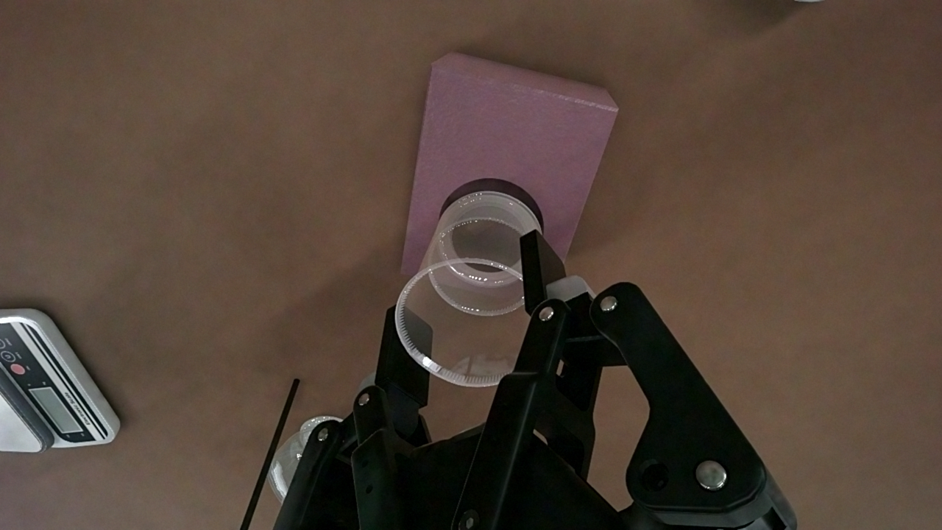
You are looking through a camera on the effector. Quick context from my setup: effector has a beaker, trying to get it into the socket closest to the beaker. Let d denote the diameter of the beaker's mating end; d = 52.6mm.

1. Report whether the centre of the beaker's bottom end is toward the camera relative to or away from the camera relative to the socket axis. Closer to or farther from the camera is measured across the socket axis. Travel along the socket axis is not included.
away

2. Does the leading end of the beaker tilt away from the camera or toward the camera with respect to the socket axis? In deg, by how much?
toward, 1 deg

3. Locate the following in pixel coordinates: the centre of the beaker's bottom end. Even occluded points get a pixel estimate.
[489, 238]

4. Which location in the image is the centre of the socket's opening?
[490, 228]

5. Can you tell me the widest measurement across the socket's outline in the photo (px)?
106 px

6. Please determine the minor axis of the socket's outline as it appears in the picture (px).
95 px

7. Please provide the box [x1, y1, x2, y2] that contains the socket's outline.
[438, 178, 543, 274]

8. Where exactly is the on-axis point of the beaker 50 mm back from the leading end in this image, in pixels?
[478, 295]

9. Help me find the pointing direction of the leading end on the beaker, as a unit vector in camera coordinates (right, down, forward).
[0.12, -0.51, 0.85]

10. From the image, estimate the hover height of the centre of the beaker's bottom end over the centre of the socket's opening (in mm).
5 mm

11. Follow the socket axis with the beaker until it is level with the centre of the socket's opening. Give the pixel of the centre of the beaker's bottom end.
[490, 234]

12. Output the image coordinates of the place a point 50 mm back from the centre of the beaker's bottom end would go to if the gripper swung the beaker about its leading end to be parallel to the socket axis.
[476, 293]
